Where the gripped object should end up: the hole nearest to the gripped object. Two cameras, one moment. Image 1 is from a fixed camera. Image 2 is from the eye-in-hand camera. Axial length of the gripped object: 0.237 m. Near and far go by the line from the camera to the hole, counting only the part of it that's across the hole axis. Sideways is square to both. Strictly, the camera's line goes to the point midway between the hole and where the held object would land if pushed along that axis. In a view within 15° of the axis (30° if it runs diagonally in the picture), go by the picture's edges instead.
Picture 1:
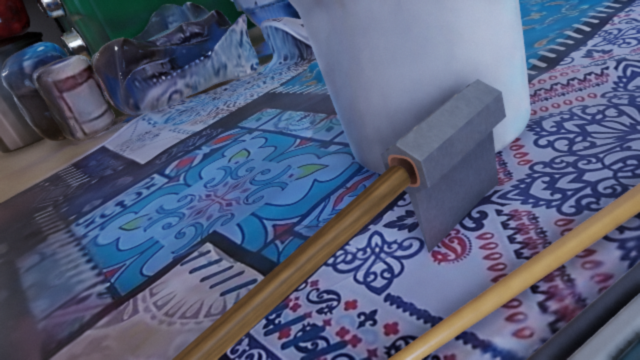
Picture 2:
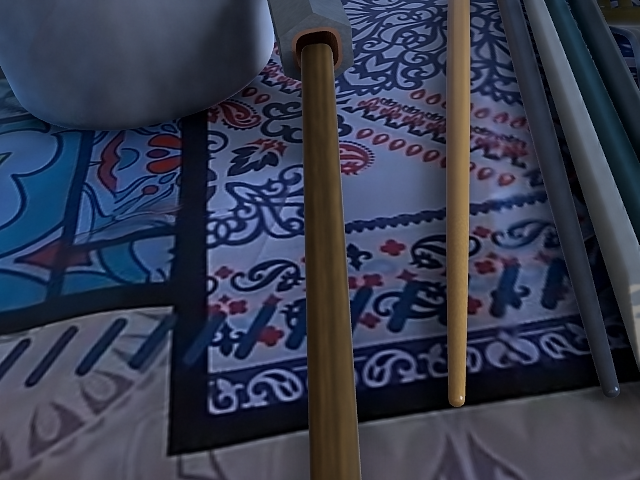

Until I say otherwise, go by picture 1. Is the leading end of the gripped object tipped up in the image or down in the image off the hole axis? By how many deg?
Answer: up, 1°
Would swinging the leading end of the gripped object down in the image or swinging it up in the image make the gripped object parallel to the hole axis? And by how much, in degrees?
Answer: down, 1°
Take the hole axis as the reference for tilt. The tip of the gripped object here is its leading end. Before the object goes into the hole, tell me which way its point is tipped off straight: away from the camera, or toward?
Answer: Toward
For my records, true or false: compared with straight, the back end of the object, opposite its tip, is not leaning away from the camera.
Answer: False
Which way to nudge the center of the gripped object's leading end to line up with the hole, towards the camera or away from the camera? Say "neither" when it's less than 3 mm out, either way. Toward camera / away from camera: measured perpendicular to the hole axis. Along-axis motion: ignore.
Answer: neither
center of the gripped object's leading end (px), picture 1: (402, 173)
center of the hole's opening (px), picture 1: (403, 170)
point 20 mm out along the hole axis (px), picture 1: (360, 207)
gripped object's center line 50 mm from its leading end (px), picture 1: (280, 282)
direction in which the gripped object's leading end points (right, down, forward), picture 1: [0.73, -0.61, 0.31]
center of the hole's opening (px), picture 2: (317, 51)
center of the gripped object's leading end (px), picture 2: (317, 55)
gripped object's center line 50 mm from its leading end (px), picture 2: (324, 217)
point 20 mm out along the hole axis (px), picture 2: (331, 95)
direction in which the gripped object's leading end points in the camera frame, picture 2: [-0.03, -0.75, 0.66]
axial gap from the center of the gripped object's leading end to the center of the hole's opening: 0.6 mm
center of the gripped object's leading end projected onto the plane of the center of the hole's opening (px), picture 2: (316, 54)
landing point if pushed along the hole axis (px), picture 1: (403, 172)
